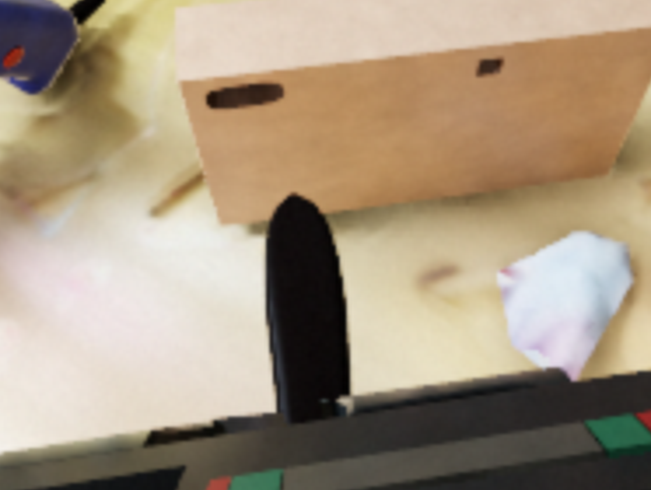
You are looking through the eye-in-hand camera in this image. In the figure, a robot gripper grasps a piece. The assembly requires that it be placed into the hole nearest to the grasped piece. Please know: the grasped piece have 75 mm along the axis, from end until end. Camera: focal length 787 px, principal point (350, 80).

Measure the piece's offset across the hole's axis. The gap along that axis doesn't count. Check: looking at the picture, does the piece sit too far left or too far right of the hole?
Too far right
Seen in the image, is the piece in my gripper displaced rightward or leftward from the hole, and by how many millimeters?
Rightward, 9 mm
